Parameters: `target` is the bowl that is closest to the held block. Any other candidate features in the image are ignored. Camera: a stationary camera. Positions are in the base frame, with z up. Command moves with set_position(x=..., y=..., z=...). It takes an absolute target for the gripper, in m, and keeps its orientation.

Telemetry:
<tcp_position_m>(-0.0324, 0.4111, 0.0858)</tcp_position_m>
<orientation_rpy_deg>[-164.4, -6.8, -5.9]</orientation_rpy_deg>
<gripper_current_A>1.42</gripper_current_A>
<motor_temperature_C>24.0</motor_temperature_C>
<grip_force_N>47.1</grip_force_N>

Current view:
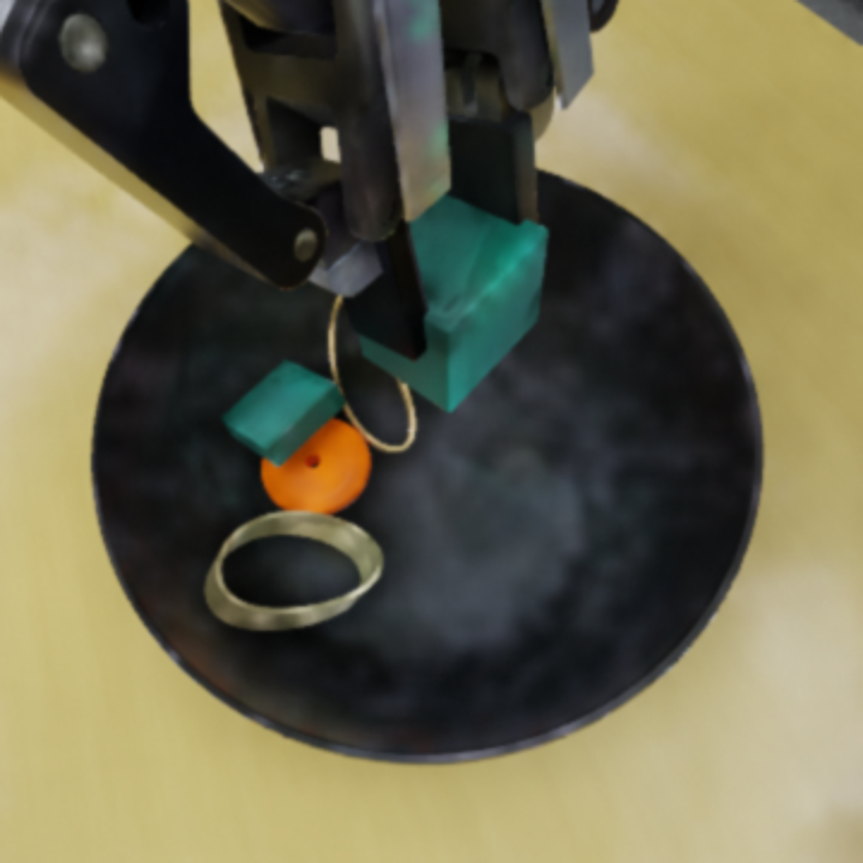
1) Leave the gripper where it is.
set_position(x=-0.0324, y=0.4111, z=0.0858)
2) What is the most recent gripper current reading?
1.42 A
